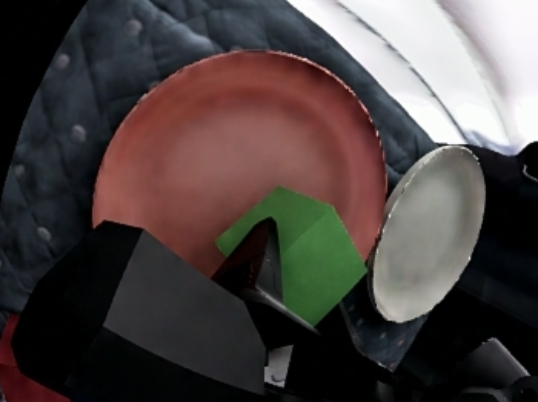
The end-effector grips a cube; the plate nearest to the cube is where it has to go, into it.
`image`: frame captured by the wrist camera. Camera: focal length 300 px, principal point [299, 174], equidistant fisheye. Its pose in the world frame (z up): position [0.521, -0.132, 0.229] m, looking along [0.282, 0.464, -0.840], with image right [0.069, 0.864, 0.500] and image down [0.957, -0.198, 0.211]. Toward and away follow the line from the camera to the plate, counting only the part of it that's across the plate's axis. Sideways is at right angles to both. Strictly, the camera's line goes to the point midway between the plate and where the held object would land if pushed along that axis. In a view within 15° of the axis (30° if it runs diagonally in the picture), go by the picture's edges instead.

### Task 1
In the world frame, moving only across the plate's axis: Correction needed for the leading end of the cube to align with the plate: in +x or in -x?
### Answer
-x

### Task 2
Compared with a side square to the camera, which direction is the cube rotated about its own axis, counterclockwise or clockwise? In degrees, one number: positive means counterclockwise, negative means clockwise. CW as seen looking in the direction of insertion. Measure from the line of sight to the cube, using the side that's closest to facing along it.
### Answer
-13

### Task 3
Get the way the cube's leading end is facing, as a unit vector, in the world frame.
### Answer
[0.05, -0.05, -1.00]

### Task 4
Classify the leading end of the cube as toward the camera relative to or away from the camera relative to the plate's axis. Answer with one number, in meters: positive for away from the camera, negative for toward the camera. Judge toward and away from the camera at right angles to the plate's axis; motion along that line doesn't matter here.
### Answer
0.0087

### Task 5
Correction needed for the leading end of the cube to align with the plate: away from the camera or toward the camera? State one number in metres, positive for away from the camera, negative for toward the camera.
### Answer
-0.0087

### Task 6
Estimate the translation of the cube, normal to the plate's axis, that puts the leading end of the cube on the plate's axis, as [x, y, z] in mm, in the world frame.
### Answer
[-11.5, 1.2, 0.0]

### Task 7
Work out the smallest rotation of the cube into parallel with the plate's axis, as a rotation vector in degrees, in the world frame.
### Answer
[3, 3, 0]

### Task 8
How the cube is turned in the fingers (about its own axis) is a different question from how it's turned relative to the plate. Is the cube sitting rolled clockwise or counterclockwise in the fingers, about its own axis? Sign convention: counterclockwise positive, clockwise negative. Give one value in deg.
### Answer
-9

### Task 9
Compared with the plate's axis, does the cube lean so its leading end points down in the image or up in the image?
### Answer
Down

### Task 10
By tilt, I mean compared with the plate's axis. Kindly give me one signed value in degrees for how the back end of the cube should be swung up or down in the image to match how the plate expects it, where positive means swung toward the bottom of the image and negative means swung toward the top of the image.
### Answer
+4°

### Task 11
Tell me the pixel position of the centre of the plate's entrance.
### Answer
[267, 223]

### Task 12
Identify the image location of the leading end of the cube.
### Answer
[269, 242]

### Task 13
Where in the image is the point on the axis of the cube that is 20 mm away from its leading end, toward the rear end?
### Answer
[285, 254]

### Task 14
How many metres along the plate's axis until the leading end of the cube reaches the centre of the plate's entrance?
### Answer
0.0022 m

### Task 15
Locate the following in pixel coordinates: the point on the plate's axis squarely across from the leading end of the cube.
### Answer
[268, 224]

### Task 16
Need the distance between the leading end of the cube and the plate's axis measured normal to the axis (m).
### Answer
0.0116 m
